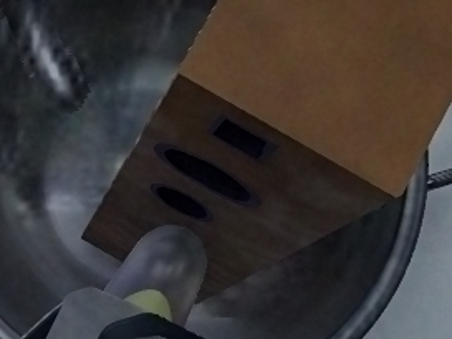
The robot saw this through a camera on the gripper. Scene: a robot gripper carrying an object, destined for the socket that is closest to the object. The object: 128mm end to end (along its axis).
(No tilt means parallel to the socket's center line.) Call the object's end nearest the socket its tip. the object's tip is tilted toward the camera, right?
yes
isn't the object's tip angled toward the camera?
yes
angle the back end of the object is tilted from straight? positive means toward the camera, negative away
-22°
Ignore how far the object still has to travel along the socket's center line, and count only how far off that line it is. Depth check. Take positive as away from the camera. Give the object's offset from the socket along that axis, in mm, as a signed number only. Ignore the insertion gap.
+5
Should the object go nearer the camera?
Yes
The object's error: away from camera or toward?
Away from the camera.
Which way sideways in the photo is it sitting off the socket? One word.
right
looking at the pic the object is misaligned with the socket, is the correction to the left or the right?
to the left
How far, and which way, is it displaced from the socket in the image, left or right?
1 mm right
